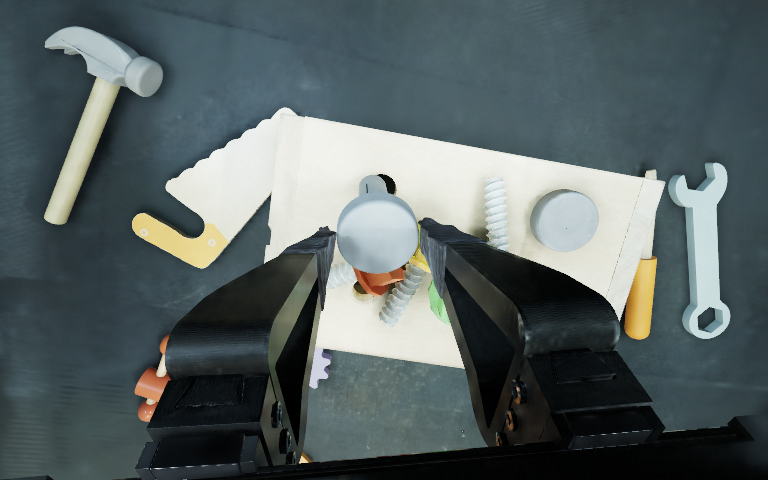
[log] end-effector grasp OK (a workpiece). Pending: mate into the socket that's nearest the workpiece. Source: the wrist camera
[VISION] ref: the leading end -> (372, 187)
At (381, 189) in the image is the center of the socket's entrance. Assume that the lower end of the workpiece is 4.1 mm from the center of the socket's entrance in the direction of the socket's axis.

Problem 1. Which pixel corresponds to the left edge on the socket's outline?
(365, 189)
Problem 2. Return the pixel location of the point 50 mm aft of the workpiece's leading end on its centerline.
(377, 234)
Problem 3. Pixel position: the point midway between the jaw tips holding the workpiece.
(377, 231)
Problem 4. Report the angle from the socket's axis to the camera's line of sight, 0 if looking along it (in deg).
5°
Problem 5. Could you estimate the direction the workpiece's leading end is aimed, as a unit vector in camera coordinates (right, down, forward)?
[-0.07, -0.50, 0.87]
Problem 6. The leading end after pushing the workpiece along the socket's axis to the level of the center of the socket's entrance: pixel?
(372, 186)
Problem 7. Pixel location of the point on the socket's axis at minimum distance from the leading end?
(381, 190)
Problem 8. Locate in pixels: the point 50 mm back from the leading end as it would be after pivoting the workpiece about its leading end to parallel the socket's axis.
(371, 198)
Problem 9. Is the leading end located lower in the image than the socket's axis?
No
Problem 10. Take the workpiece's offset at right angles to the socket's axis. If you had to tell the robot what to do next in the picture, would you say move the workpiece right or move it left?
I'd say move it right.
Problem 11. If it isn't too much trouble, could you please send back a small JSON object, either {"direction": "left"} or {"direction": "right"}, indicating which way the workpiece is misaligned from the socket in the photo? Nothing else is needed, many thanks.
{"direction": "left"}
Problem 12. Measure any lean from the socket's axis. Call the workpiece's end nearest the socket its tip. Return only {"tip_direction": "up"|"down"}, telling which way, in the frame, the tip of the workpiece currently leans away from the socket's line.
{"tip_direction": "up"}
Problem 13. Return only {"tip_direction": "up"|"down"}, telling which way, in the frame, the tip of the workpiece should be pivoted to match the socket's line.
{"tip_direction": "down"}
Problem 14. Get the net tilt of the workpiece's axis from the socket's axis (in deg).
17°
